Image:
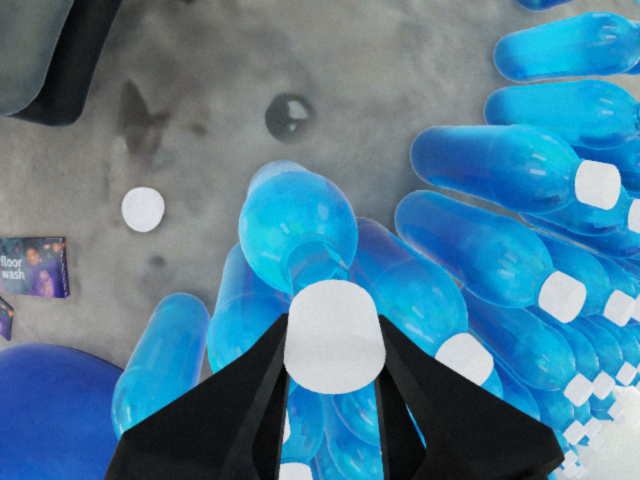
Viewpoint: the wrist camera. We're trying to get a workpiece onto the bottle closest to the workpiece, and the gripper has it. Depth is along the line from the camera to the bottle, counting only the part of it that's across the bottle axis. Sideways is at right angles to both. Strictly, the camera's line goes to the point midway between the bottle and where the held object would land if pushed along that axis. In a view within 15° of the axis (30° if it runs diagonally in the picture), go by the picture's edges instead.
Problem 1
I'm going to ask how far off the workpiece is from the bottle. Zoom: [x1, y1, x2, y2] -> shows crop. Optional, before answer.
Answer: [230, 210, 400, 380]
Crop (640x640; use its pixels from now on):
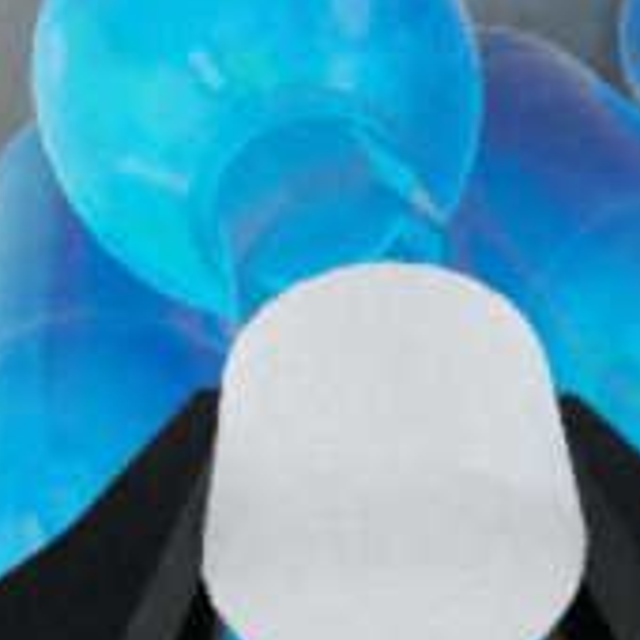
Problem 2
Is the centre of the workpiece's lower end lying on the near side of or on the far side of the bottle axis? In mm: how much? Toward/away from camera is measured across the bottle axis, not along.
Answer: 2.2 mm to the far side
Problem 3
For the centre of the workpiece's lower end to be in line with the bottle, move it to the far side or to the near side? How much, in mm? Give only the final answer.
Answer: 2.2 mm to the near side
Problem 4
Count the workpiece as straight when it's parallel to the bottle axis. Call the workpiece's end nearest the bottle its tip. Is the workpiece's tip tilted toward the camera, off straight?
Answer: Yes.
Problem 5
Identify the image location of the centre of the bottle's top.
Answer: (348, 290)
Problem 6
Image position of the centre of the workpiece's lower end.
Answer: (386, 397)
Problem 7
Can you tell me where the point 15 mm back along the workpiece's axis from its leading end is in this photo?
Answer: (392, 510)
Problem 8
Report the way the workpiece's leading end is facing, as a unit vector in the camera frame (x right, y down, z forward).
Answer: [0.00, -0.44, 0.90]
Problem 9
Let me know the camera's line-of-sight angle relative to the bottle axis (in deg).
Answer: 28
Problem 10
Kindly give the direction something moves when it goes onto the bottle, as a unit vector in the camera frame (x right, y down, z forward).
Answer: [-0.18, -0.30, 0.94]
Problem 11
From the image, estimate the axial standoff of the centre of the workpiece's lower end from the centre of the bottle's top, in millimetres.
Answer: 18.4
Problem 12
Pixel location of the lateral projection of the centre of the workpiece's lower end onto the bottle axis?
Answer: (385, 375)
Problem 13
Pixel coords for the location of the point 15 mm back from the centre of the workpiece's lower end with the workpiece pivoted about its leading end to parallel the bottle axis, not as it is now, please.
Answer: (425, 487)
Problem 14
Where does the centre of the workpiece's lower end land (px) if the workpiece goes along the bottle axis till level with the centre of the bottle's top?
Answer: (348, 310)
